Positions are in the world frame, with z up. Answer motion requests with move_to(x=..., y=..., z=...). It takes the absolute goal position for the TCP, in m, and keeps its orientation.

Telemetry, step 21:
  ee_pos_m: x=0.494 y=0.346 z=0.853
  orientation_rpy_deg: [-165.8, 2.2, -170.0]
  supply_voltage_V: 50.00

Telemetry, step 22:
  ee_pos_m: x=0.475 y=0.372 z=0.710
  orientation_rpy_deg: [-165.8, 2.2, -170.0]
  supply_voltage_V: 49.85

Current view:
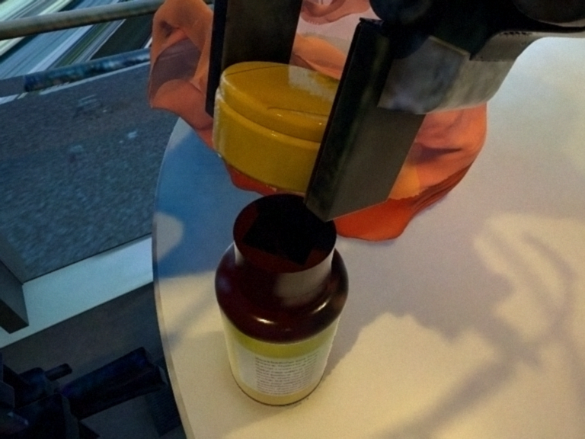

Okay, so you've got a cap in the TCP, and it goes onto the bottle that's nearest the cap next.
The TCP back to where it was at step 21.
move_to(x=0.494, y=0.346, z=0.853)
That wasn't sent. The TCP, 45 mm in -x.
move_to(x=0.430, y=0.372, z=0.710)
